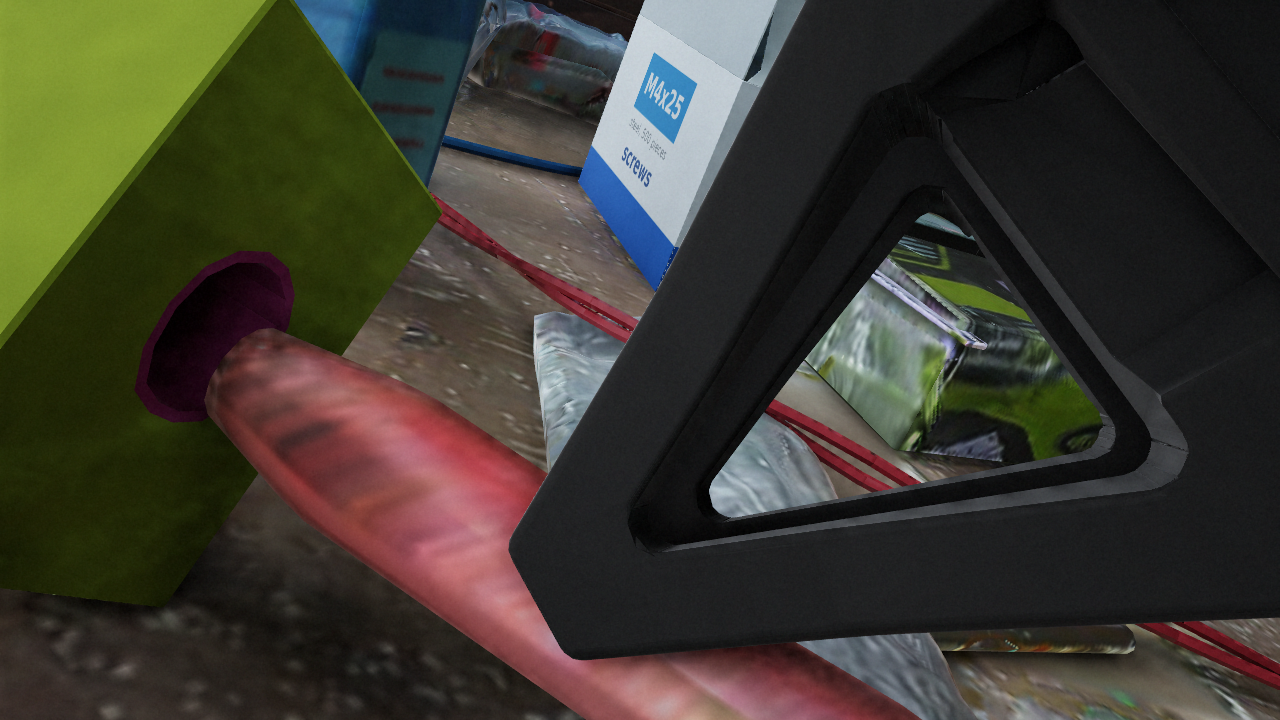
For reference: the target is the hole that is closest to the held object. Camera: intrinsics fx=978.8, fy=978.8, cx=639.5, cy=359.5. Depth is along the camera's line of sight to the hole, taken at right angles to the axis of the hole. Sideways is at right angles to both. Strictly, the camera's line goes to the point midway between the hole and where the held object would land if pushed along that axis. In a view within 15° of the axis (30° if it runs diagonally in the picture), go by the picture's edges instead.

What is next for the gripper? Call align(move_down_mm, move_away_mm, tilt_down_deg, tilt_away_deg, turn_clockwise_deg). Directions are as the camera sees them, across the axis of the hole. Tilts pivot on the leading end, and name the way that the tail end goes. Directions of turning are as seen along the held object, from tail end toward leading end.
align(-2.1, -1.3, -1, -1, 0)
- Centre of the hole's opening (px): (220, 338)
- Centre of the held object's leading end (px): (246, 373)
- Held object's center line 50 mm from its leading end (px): (559, 587)
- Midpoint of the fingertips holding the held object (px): (578, 582)
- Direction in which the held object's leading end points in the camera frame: [-0.83, -0.49, 0.26]
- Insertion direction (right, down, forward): [-0.84, -0.47, 0.27]
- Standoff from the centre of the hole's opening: 5 mm
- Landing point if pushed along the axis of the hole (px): (216, 354)
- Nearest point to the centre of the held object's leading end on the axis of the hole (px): (250, 357)
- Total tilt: 1.6 degrees
